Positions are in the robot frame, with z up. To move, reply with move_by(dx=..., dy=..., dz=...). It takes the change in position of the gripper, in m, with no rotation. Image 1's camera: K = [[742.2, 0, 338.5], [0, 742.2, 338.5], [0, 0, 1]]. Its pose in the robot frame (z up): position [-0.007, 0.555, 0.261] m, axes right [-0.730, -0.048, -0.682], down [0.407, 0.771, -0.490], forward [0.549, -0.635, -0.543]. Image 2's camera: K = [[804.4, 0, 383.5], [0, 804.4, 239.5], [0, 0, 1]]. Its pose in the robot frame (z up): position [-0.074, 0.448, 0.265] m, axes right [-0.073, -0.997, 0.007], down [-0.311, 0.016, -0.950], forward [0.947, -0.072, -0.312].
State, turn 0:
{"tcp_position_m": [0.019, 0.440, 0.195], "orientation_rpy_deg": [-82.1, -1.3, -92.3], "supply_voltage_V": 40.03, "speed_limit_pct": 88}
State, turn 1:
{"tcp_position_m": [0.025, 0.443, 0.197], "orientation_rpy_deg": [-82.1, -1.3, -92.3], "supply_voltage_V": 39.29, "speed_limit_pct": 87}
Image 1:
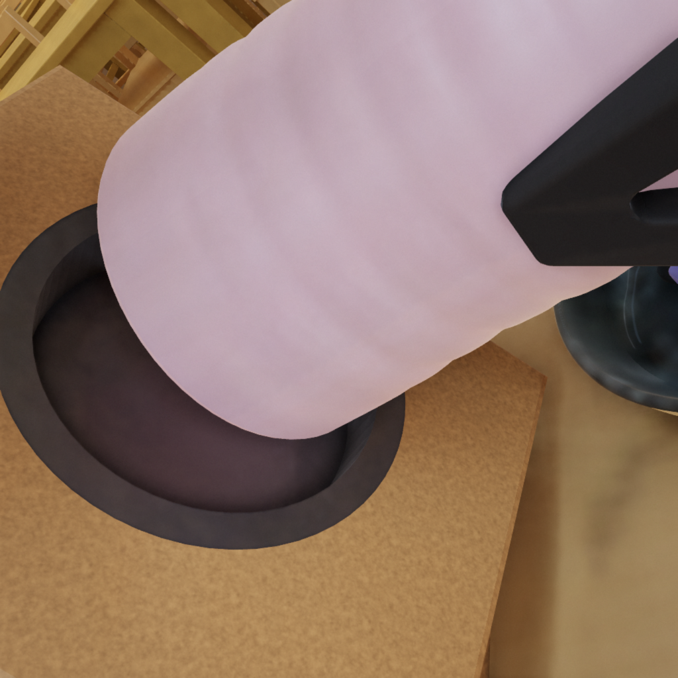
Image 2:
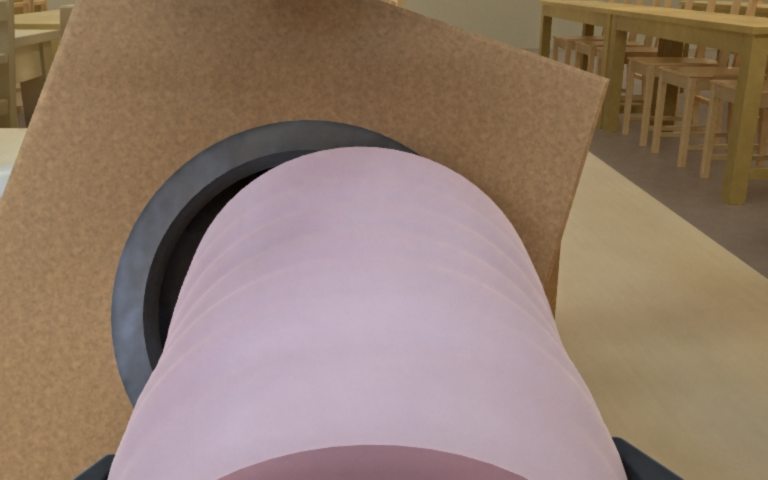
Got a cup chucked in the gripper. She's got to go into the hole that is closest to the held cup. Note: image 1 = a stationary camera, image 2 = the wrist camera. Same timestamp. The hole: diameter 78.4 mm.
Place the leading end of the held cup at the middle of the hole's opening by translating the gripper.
move_by(dx=0.014, dy=0.012, dz=-0.004)
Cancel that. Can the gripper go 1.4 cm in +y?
move_by(dx=0.000, dy=0.014, dz=0.000)
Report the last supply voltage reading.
39.29 V
